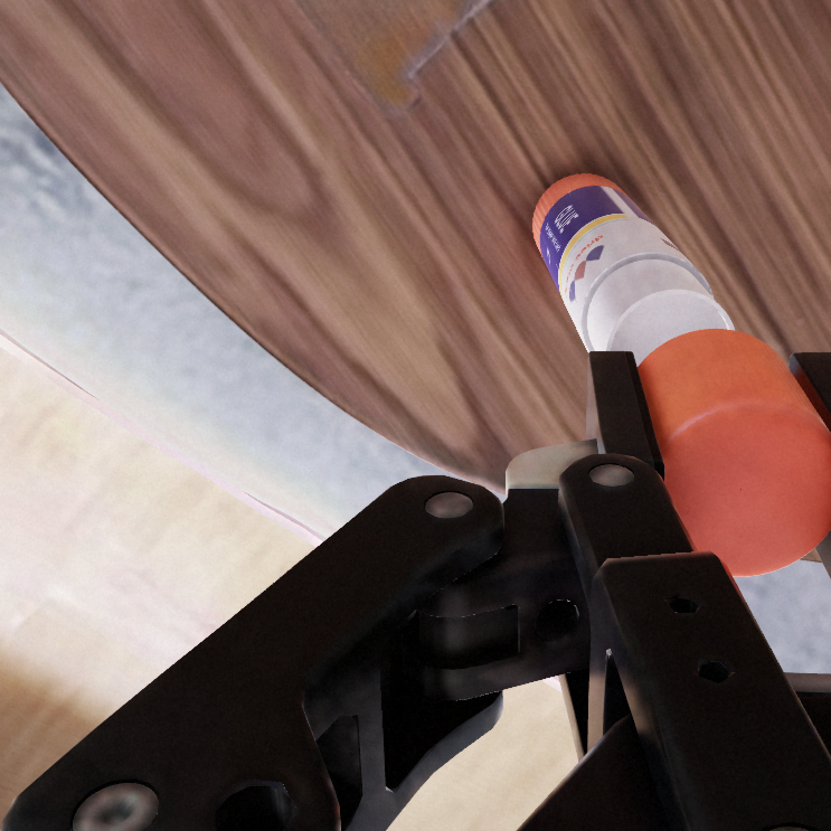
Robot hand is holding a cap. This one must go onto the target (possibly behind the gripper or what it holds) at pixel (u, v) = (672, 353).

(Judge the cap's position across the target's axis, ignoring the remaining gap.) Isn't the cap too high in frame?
Yes

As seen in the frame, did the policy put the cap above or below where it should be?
Above

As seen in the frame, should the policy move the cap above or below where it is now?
Below

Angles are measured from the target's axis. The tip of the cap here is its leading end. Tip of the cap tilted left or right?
Right

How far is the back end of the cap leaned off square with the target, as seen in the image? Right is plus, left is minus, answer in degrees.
-4°

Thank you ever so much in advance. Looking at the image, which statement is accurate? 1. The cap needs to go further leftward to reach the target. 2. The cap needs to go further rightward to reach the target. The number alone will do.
2

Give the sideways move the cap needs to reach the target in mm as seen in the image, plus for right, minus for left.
+1.2 mm
